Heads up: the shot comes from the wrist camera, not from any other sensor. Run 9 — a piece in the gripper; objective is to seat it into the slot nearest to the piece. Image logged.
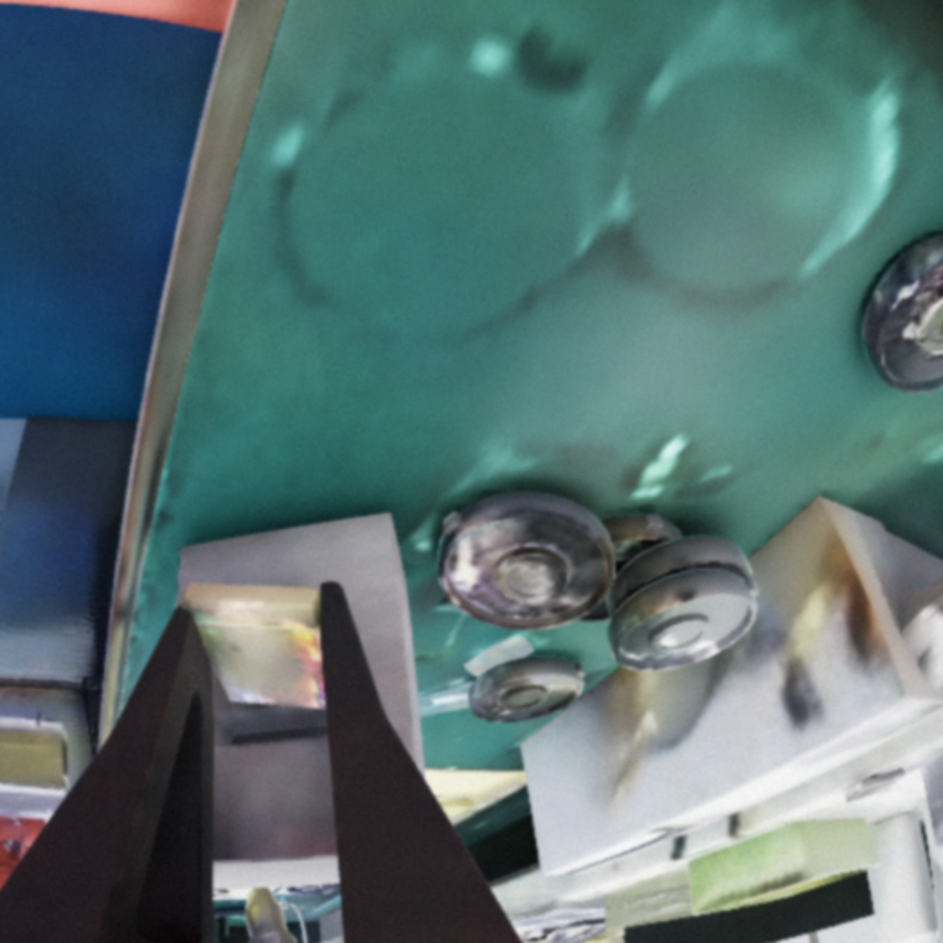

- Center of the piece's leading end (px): [286, 698]
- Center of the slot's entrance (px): [271, 724]
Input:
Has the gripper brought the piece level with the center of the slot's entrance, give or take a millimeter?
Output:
No
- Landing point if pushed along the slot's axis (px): [294, 710]
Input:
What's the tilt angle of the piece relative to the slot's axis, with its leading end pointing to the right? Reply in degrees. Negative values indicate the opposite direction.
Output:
-3
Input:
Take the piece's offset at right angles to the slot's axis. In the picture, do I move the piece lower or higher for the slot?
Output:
Move it lower in the picture.
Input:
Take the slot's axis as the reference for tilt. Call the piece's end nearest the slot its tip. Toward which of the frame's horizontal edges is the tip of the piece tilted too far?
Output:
Toward the bottom edge
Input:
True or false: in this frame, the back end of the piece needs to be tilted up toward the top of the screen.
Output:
False
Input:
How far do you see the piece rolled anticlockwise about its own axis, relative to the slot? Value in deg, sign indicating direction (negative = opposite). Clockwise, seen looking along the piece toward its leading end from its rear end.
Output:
-11
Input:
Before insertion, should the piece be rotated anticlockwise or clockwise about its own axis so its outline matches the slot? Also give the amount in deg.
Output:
Anticlockwise, 11°
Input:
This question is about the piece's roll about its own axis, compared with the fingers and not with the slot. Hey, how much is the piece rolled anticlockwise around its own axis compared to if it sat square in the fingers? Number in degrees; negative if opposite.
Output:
-12
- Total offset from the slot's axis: 5.7 mm
